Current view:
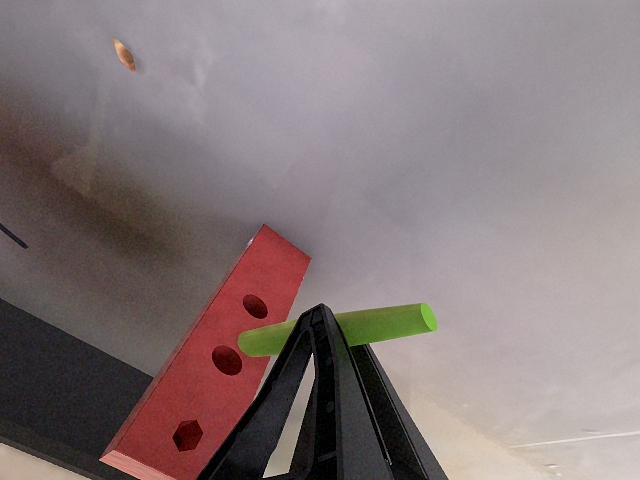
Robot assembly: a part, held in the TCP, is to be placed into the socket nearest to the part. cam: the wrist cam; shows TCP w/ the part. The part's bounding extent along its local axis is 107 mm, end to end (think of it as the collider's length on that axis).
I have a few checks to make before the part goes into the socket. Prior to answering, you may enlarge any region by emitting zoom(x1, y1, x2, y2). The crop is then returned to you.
zoom(200, 310, 300, 410)
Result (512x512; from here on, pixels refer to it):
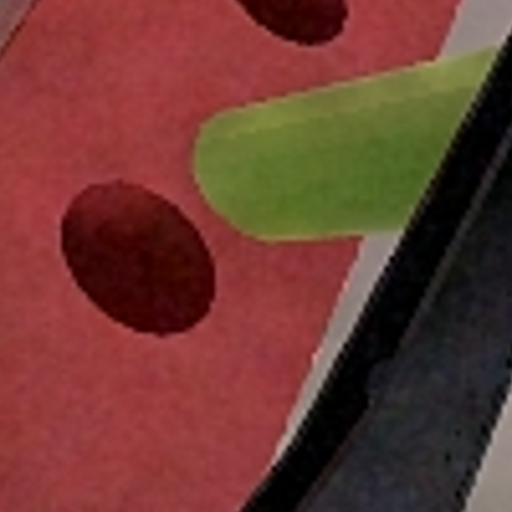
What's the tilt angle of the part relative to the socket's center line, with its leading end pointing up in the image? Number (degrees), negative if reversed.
10.7
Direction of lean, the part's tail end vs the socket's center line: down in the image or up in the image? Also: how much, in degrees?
10.7° down
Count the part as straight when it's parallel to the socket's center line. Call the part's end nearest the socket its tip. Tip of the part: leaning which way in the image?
Left
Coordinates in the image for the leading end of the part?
(235, 178)
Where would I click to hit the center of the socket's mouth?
(140, 257)
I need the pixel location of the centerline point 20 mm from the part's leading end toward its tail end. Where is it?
(348, 161)
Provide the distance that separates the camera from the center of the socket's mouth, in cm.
20.8 cm
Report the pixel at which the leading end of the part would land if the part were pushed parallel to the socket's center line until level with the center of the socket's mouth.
(138, 251)
